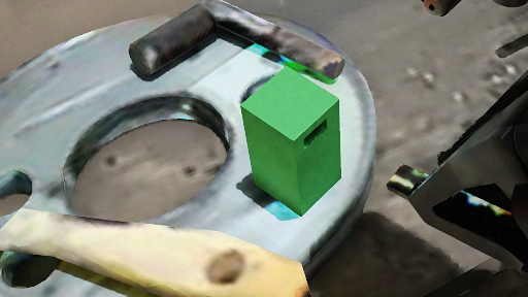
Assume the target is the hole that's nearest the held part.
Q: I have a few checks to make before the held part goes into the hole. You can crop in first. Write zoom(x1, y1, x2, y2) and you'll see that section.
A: zoom(260, 50, 460, 250)
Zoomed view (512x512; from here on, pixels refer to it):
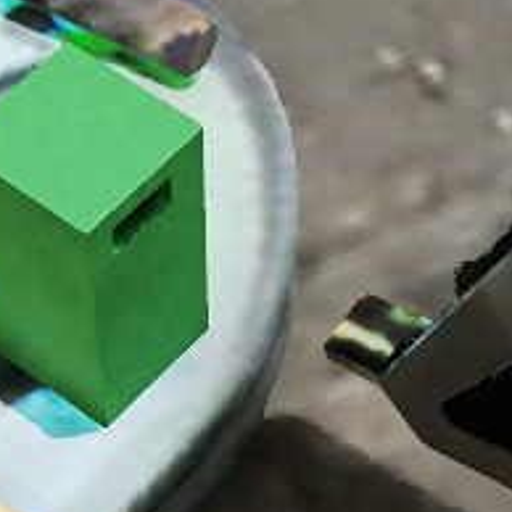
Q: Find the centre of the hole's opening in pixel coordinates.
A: (142, 216)
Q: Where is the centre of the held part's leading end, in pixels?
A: (346, 325)
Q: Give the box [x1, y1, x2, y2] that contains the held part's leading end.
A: [322, 290, 369, 360]
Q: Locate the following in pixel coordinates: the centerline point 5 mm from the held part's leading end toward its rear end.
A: (378, 340)
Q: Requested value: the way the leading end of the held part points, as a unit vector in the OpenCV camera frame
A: [-0.72, -0.37, 0.58]
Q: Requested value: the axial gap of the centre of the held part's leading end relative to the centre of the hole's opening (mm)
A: 31 mm
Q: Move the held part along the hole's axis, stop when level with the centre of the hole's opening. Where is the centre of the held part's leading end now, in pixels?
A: (165, 208)
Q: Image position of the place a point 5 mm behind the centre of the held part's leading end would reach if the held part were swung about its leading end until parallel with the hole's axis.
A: (377, 345)
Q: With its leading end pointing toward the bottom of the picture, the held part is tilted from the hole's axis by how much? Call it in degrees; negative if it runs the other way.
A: +6
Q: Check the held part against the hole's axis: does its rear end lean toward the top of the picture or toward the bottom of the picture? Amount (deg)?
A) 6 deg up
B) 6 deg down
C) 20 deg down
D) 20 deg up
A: A
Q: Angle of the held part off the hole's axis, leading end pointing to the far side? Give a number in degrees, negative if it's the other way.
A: +7
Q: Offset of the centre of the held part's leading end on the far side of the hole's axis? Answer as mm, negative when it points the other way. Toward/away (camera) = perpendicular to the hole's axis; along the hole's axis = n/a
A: +5
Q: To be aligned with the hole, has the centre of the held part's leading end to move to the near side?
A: yes
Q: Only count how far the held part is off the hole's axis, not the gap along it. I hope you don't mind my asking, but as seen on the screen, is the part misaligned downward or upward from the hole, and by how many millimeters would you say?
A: Upward, 3 mm
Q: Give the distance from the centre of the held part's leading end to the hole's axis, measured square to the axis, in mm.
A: 5 mm
